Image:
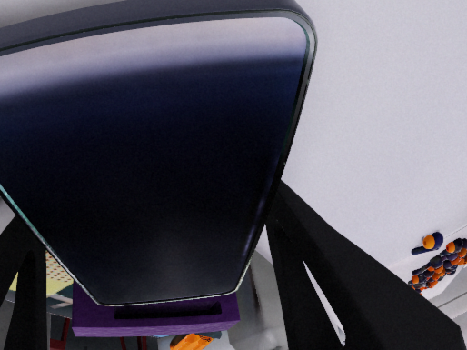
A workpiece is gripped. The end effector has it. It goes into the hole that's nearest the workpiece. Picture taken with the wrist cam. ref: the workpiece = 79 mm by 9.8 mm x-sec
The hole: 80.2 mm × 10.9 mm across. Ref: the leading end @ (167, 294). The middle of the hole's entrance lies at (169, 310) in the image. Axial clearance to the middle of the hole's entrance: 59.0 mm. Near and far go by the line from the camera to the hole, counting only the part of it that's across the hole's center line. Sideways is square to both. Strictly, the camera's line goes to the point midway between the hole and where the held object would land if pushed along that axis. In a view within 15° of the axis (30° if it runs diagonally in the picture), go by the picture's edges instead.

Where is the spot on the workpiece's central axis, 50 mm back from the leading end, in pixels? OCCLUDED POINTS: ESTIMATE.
(160, 262)
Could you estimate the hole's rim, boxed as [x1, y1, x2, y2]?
[113, 300, 222, 319]
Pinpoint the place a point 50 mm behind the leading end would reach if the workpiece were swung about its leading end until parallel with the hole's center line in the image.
(185, 257)
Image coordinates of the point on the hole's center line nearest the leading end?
(185, 282)
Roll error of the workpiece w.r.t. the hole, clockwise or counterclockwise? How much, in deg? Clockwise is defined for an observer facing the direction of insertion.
0 degrees
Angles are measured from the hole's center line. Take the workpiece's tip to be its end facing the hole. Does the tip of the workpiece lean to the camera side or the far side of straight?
It leans to the far side, by 8°.
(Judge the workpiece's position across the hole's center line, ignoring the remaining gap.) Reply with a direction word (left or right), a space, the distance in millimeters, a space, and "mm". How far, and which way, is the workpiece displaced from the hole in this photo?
left 5.9 mm
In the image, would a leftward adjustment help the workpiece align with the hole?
No
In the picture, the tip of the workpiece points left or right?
right
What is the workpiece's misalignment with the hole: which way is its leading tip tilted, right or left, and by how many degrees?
Right, 10 degrees
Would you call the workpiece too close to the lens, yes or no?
Yes
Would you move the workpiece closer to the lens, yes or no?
No
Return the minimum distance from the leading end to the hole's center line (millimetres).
13.2 mm
